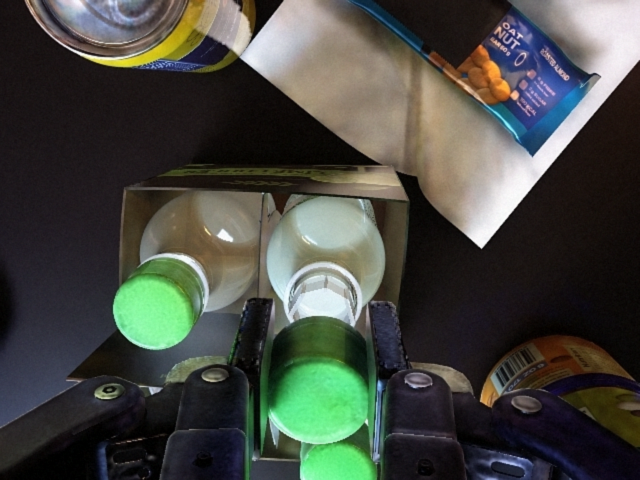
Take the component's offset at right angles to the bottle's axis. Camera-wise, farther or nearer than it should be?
Nearer

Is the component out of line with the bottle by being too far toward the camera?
Yes

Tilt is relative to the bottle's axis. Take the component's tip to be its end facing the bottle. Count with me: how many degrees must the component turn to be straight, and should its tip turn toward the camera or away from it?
9 degrees, away from the camera.
